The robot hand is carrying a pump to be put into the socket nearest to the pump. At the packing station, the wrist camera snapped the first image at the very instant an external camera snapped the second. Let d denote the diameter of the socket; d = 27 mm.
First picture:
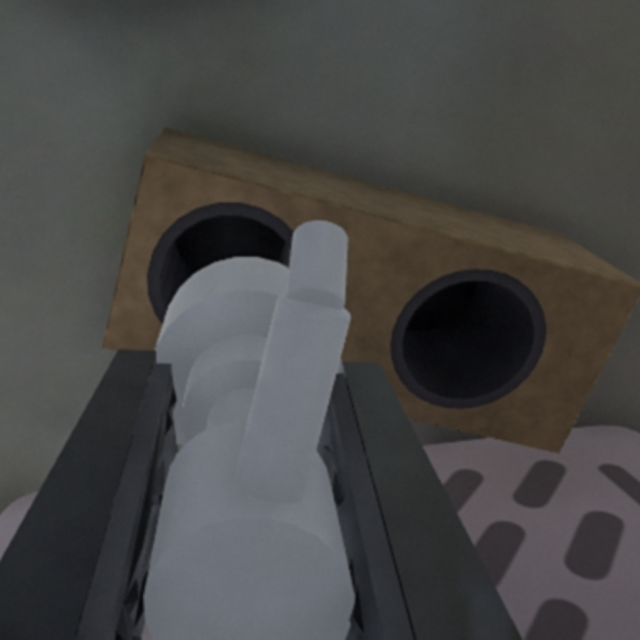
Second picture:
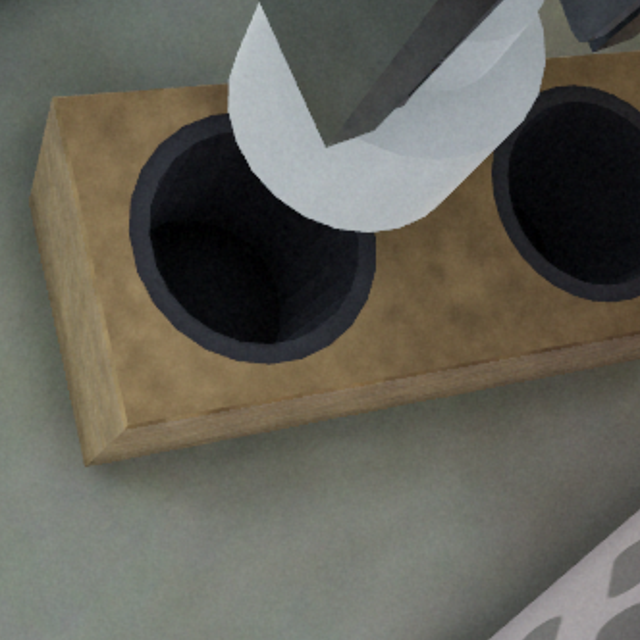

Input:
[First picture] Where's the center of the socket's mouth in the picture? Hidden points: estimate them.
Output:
(229, 282)
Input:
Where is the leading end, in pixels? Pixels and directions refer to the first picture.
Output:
(246, 334)
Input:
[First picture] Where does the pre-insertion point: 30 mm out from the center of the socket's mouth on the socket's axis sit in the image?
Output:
(226, 359)
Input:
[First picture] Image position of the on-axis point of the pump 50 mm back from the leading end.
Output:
(257, 583)
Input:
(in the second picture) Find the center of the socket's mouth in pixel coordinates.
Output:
(256, 236)
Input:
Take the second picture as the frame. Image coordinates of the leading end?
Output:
(349, 116)
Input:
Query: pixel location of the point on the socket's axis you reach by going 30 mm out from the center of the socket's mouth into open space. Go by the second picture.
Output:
(350, 127)
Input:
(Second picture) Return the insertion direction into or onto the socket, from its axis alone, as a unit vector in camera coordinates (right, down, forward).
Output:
[-0.28, 0.16, 0.95]
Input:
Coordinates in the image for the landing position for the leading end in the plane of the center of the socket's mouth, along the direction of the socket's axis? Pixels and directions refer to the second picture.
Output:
(268, 212)
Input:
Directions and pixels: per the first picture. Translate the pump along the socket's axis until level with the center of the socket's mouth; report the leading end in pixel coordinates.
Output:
(244, 272)
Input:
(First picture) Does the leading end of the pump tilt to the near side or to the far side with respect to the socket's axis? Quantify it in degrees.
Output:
far side, 6°
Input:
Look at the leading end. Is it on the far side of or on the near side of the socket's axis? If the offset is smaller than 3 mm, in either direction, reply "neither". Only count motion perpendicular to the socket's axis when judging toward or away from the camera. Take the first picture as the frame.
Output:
neither
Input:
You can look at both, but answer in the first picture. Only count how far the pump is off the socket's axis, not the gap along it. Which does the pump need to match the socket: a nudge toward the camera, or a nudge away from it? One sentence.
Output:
It needs a nudge away from the camera.
